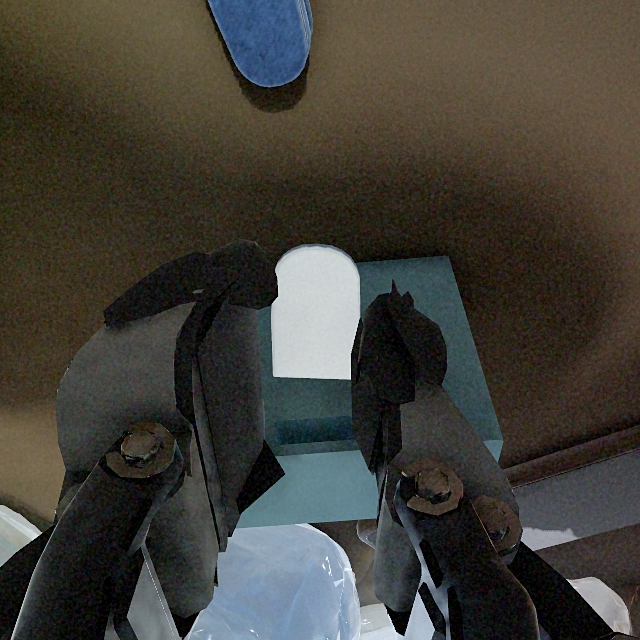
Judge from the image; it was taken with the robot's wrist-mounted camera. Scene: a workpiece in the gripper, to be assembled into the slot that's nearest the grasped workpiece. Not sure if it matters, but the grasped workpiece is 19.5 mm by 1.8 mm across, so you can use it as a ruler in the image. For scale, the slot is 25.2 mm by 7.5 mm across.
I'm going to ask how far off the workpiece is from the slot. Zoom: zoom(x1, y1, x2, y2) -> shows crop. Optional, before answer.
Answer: zoom(170, 220, 460, 510)
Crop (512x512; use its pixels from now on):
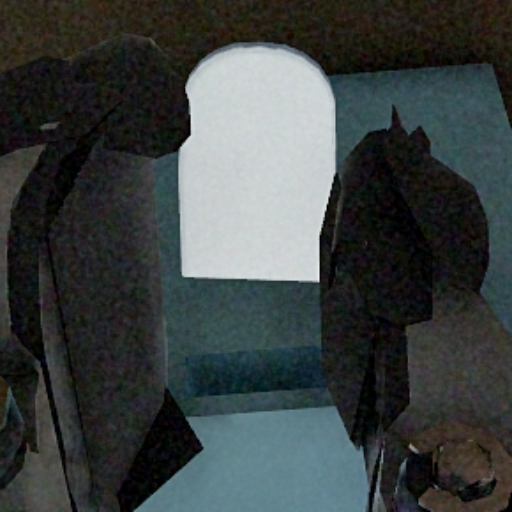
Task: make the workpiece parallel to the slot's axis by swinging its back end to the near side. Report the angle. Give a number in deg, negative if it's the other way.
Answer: 4
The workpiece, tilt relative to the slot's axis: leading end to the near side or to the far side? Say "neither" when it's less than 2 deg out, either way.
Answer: near side
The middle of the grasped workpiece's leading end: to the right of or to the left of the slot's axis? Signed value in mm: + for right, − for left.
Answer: -0.4
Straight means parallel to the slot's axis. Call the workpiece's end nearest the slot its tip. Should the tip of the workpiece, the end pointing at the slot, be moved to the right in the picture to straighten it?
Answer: Yes
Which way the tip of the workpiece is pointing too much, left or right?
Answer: It points too much to the left.
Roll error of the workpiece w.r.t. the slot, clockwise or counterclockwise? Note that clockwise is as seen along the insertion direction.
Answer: clockwise
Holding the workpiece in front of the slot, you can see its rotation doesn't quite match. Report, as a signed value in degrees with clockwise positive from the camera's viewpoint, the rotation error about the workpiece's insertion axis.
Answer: +4 degrees
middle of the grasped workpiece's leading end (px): (255, 275)
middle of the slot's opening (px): (268, 370)
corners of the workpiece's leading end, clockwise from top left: (183, 268), (328, 273), (328, 283), (181, 278)
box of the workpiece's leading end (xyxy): [181, 268, 328, 283]
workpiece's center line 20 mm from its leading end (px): (257, 161)
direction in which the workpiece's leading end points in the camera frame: [-0.02, 0.75, 0.66]
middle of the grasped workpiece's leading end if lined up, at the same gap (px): (257, 273)
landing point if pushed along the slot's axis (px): (266, 371)
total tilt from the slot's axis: 7 deg
